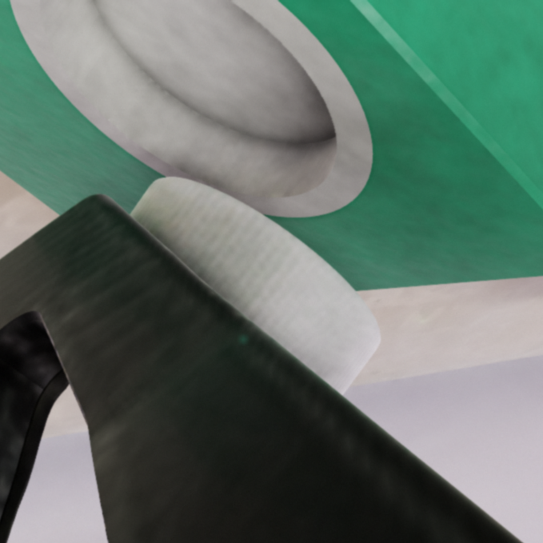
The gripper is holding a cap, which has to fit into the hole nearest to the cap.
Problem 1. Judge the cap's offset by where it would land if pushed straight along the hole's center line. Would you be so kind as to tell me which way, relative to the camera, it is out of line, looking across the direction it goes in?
Away from the camera

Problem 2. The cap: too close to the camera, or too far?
Too far

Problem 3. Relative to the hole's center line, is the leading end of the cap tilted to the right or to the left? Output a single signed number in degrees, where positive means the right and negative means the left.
5.9

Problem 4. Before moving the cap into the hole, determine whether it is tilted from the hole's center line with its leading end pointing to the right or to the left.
right

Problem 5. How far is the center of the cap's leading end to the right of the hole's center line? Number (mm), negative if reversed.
14.1

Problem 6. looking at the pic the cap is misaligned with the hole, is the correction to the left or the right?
to the left

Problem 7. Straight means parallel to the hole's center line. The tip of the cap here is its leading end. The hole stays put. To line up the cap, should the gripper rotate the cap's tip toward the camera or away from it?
Rotate the tip 6.9° away from the camera.
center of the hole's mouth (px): (185,92)
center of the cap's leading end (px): (263,266)
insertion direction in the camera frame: [0.46, -0.82, 0.34]
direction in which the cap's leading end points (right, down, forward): [0.57, -0.79, 0.23]
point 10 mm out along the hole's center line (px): (126,183)
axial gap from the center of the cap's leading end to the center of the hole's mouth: 6.4 mm
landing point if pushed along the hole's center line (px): (293,213)
